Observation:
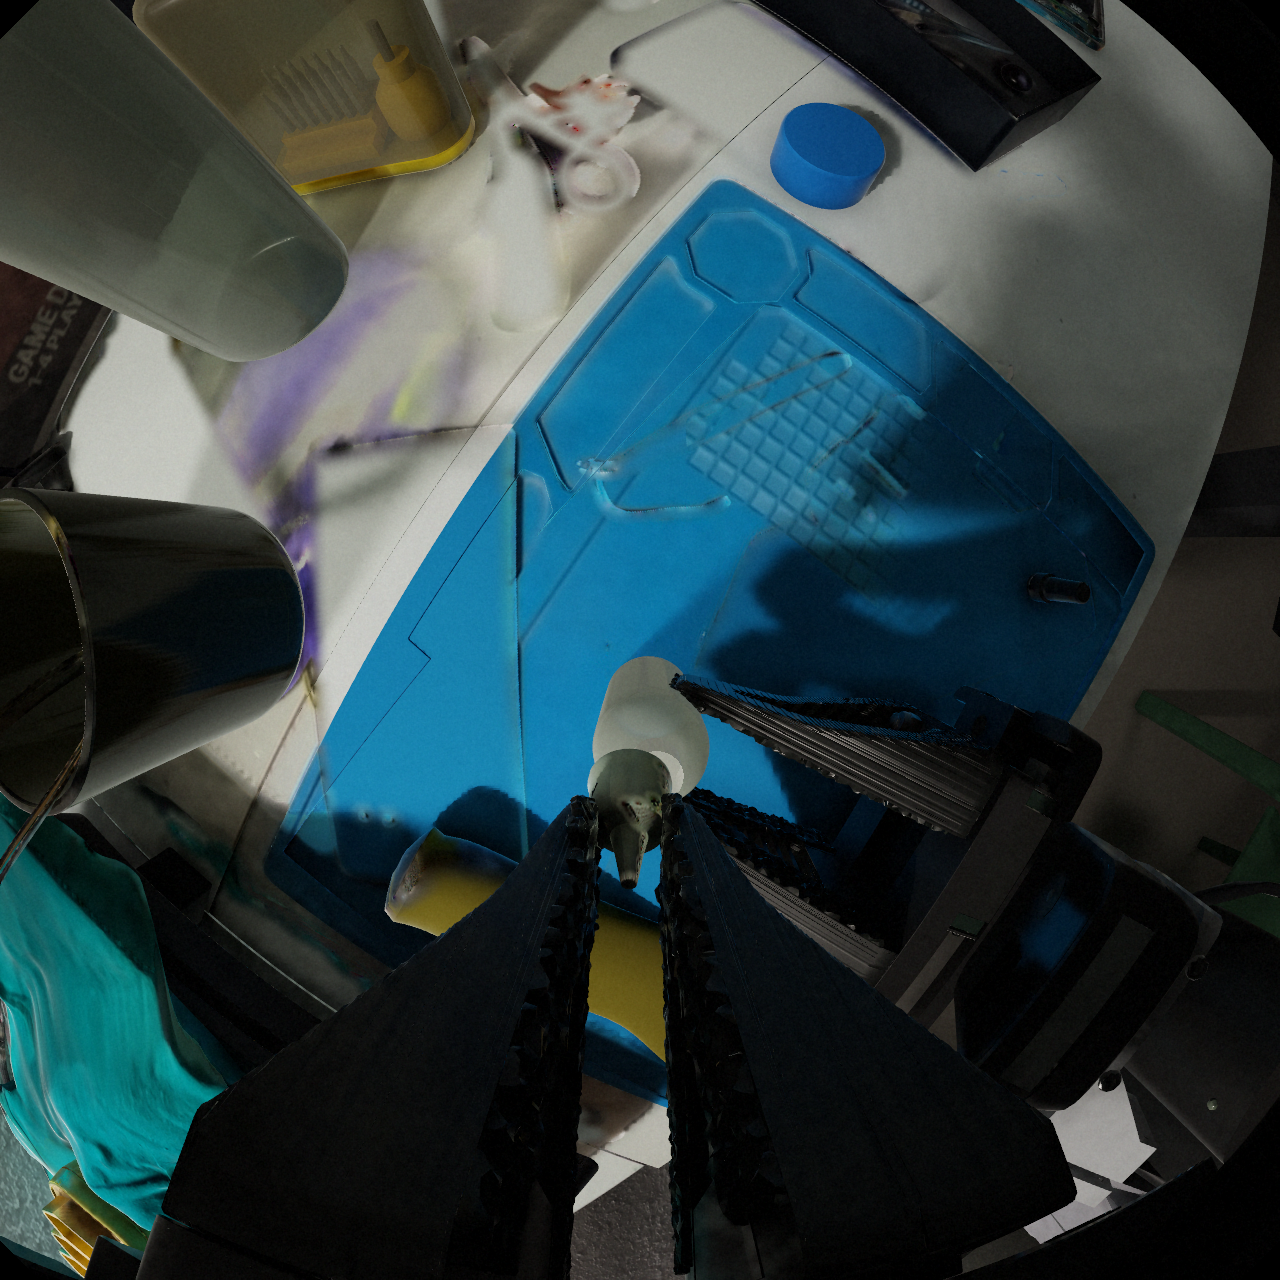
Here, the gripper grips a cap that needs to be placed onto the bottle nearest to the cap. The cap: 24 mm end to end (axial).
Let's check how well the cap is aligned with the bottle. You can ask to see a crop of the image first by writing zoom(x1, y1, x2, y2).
zoom(510, 610, 820, 920)
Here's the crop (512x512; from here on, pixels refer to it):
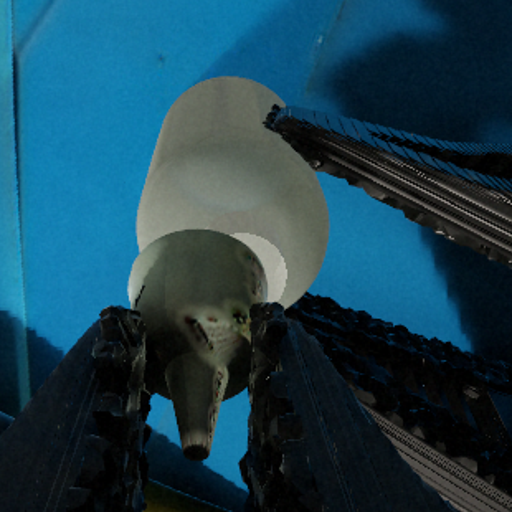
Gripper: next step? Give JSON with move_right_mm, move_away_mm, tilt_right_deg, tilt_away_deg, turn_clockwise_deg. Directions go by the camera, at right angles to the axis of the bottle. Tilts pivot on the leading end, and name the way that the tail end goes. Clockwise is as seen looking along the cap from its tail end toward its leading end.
{"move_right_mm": 4.9, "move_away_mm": 3.2, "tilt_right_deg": 0, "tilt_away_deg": -20, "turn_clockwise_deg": 0}
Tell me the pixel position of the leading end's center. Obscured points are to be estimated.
(198, 283)
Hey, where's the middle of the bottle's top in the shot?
(241, 276)
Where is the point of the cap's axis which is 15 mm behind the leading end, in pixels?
(196, 383)
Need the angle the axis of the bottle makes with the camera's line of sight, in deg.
20
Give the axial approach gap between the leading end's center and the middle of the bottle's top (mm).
10.9
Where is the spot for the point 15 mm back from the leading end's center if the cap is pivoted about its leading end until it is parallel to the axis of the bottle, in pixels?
(195, 339)
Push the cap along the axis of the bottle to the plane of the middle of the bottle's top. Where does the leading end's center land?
(199, 251)
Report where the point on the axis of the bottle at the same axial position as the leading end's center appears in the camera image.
(244, 310)
